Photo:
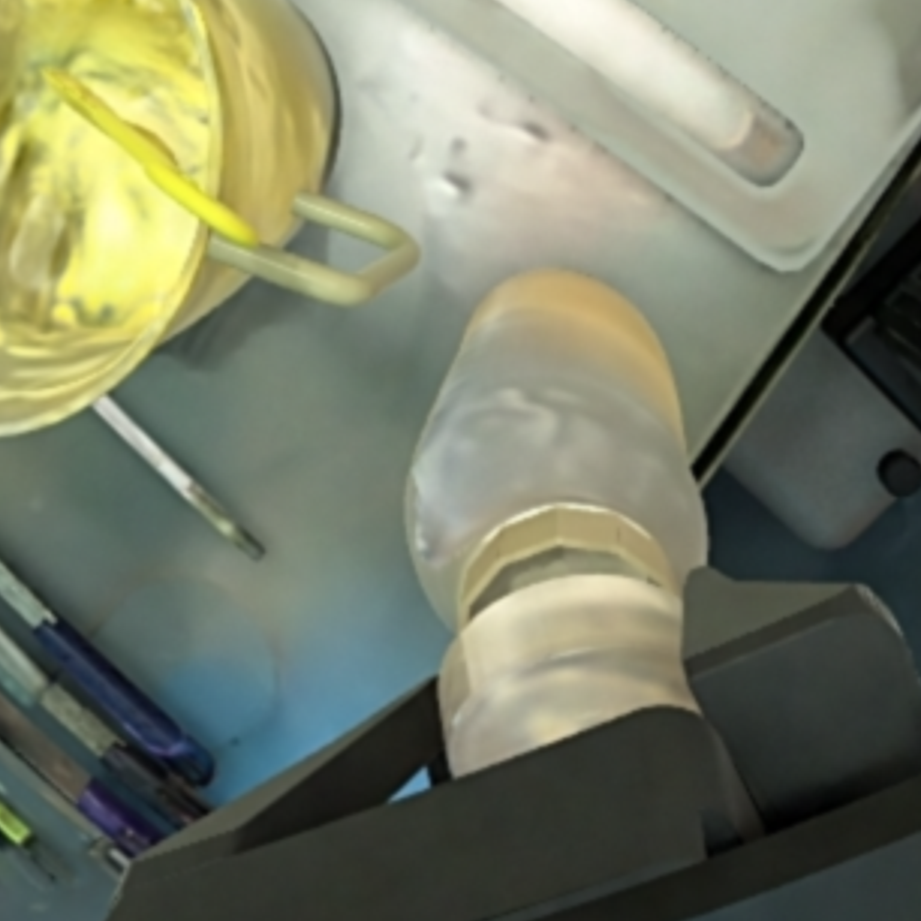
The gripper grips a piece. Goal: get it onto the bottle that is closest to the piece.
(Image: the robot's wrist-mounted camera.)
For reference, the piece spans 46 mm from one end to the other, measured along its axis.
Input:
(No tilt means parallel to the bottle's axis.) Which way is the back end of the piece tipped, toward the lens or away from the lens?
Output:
Away from the lens

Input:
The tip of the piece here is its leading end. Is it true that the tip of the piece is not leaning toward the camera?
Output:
No

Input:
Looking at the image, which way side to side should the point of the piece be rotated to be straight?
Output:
Right
